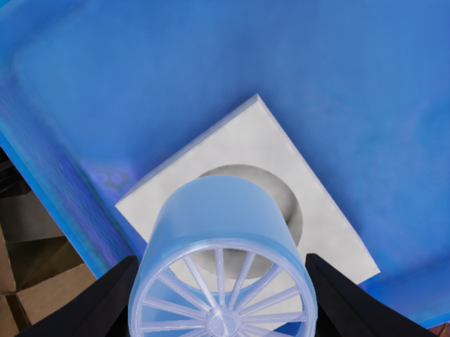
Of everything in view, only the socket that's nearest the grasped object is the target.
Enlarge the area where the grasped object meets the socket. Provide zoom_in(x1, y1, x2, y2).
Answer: zoom_in(60, 57, 340, 337)
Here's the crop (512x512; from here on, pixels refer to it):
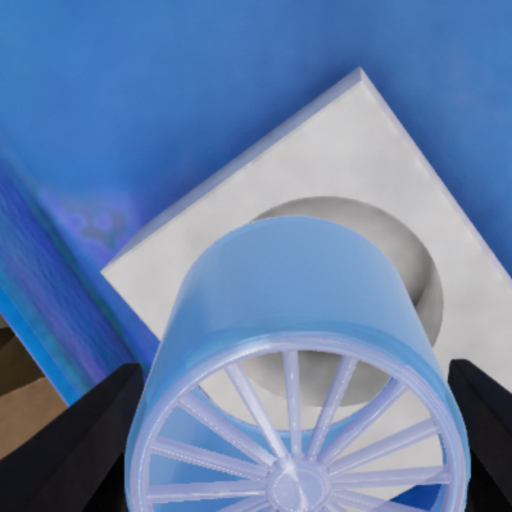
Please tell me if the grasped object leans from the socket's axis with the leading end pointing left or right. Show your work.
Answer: Leading end at (292, 330)
50 mm back along its center line: (298, 470)
If it were straight, that would be at (265, 480)
The difference has a component of 31.2 px right
At about 6.26 px/mm, that's 31.2 / 6.26 = 5.0 mm
Its rear end leans asin(5.0 / 50) = 6° that way, so its leading end points left
=> Left
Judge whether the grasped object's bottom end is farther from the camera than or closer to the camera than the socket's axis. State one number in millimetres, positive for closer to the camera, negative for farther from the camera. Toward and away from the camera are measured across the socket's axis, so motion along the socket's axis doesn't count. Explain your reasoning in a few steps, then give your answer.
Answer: Leading end at (292, 330), socket at (326, 307)
Gap along the axis ≈ 20.6 mm
Pushed straight in, it lands at (299, 292)
Its miss has a component of 10.7 px closer to the camera
Scale that way ≈ 3.45 px/mm
Offset = 10.7 / 3.45 = 3.1 mm
=> 3.1
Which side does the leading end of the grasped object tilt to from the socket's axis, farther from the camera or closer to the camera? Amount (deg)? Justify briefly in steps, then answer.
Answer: Leading end at (292, 330)
50 mm back along its center line: (298, 470)
If it were straight, that would be at (265, 480)
The difference has a component of 13.0 px closer to the camera
At about 5.17 px/mm, that's 13.0 / 5.17 = 2.5 mm
Its rear end leans asin(2.5 / 50) = 3° that way, so its leading end points farther from the camera
=> 3° farther
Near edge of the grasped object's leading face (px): (306, 215)
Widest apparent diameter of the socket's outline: 232 px
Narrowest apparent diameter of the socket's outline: 210 px
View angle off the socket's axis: 26°
